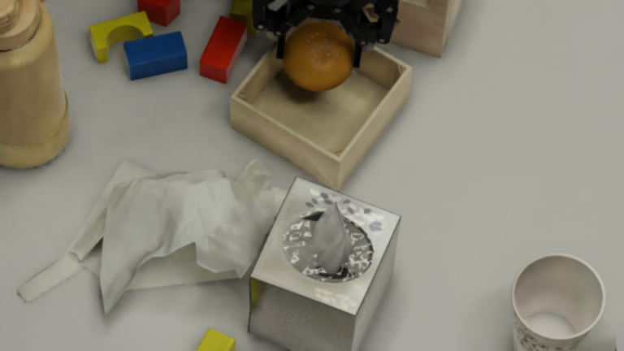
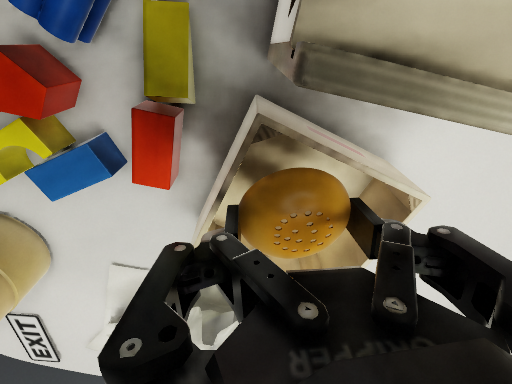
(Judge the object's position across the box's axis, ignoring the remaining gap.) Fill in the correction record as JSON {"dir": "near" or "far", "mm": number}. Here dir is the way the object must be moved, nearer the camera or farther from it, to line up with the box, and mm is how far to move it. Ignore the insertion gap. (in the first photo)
{"dir": "near", "mm": 24.2}
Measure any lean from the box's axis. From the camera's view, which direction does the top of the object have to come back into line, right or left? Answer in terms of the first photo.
Left
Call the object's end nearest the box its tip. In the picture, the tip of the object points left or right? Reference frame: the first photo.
left
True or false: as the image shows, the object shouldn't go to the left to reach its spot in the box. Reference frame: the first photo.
True
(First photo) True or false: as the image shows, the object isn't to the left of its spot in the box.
False
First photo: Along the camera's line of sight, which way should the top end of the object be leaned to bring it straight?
Away from the camera
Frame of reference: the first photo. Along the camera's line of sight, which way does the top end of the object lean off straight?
Toward the camera
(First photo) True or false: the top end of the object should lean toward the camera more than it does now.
False
